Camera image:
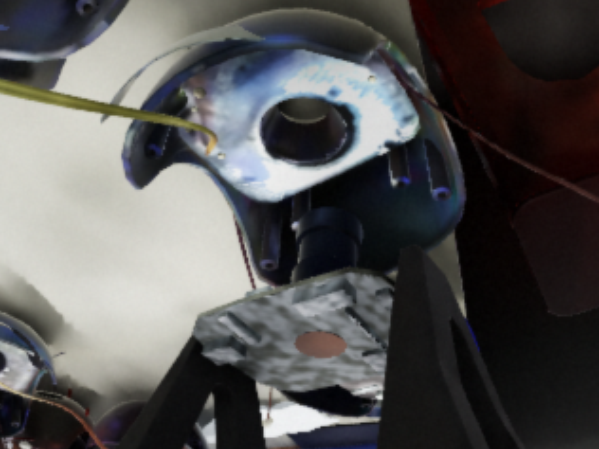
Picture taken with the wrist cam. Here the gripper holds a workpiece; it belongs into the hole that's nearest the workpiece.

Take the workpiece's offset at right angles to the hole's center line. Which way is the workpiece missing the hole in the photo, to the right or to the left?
It's missing it to the right.
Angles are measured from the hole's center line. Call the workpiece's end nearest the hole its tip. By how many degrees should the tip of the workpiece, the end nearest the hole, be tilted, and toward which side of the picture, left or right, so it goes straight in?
3° to the left
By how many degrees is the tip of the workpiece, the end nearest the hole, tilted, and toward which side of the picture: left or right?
3° to the right
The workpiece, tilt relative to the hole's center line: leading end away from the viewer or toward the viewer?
Away
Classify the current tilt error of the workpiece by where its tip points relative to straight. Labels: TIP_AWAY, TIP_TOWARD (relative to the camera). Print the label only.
TIP_AWAY
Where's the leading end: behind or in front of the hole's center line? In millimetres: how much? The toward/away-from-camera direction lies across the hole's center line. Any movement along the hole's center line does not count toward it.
Behind, 7.7 mm
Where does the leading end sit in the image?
(330, 228)
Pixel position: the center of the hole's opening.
(302, 132)
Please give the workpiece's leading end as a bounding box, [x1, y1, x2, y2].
[298, 205, 362, 248]
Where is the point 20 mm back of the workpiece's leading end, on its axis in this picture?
(324, 293)
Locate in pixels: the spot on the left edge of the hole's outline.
(258, 131)
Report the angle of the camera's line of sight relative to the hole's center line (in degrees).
40°
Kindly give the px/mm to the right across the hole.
3.7
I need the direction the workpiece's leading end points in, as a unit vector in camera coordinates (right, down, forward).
[0.09, -0.75, 0.65]
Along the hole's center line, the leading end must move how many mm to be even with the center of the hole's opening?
27.2 mm
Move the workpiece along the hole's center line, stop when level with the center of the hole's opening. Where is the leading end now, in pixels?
(330, 154)
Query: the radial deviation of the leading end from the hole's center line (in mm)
11.1 mm
